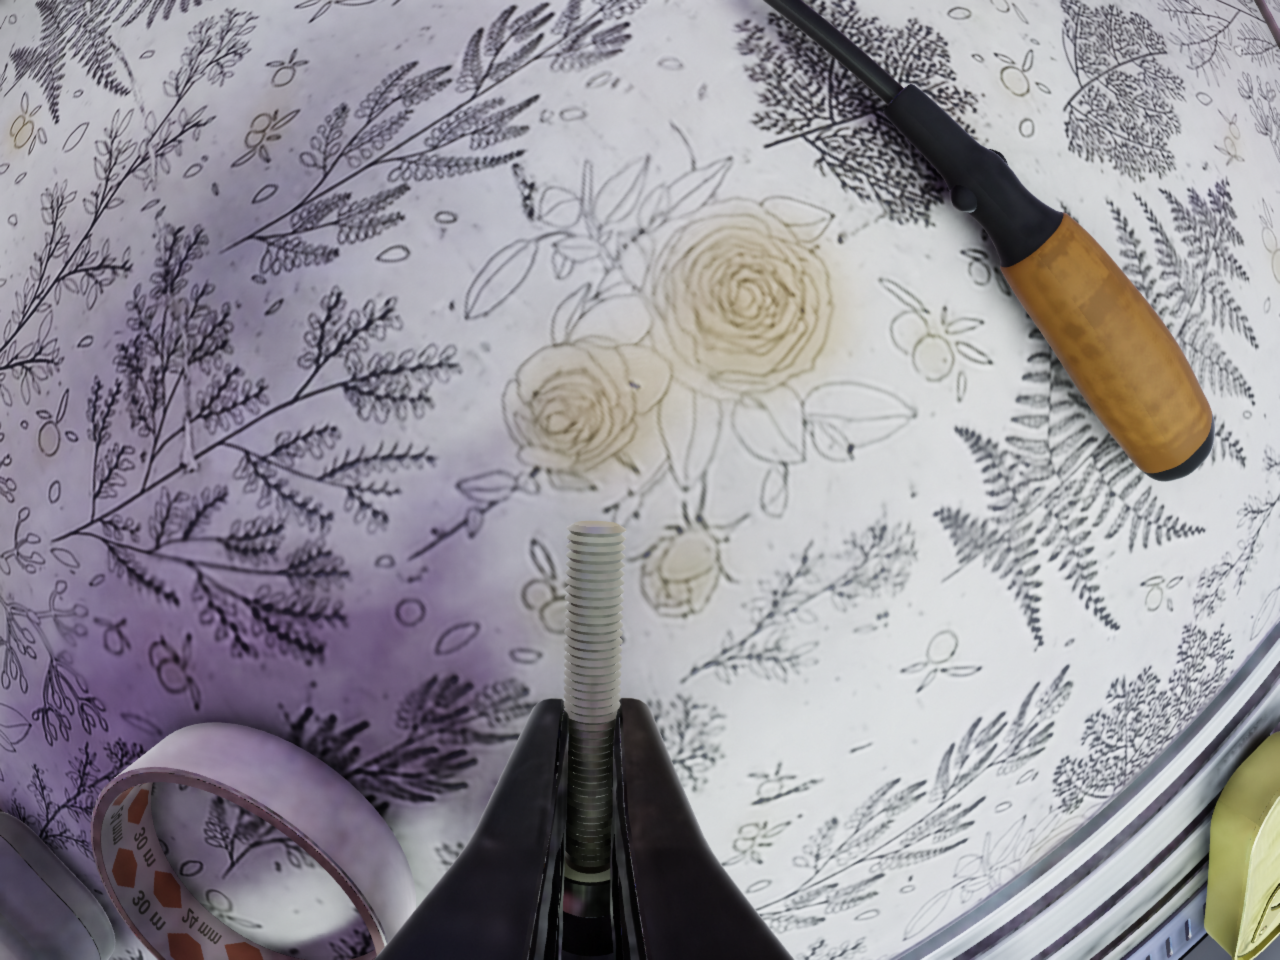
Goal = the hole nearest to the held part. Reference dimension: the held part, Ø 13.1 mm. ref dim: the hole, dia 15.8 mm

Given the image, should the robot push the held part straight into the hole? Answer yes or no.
Yes. It's lined up and straight, so slide it straight in.
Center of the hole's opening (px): [590, 925]
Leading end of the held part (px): [589, 895]
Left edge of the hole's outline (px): [543, 923]
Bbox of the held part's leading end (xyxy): [549, 872, 629, 920]
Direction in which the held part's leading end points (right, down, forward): [-0.04, 1.00, 0.08]
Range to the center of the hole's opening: 12.2 cm
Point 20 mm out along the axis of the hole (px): [590, 836]
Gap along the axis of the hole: 6.9 mm
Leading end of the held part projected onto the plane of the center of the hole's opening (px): [589, 923]
